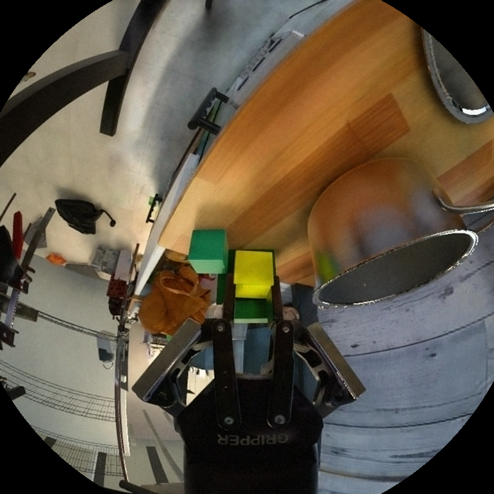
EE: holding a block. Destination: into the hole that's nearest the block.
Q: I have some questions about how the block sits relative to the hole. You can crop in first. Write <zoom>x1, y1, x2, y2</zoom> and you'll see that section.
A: <zoom>200, 240, 300, 340</zoom>
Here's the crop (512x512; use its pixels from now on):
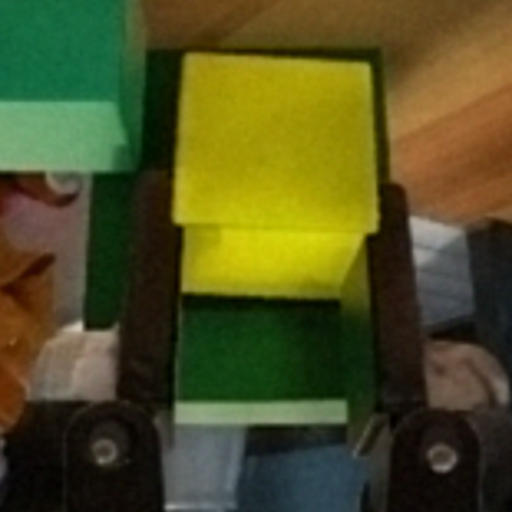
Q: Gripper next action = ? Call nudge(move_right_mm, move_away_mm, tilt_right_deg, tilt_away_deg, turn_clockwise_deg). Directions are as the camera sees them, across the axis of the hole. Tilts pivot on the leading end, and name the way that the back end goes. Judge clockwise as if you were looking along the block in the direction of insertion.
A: nudge(0.3, 0.6, -5, -4, -2)
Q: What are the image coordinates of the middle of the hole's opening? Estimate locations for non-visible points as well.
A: [261, 227]
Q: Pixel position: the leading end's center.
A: [259, 218]
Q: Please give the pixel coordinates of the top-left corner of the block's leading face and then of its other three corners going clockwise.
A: [179, 139], [341, 148], [345, 300], [170, 293]
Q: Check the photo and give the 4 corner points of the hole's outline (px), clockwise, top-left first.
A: [177, 150], [343, 149], [350, 308], [173, 310]
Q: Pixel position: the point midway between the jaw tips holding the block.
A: [269, 203]
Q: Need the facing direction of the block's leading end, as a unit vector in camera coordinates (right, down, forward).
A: [-0.07, 0.57, 0.82]
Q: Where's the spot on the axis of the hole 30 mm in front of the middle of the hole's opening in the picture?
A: [262, 162]
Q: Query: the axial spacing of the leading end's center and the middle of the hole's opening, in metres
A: 0.0067
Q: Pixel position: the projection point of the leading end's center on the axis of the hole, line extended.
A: [261, 215]
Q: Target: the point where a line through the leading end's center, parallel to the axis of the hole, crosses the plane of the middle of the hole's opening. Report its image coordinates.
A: [259, 230]
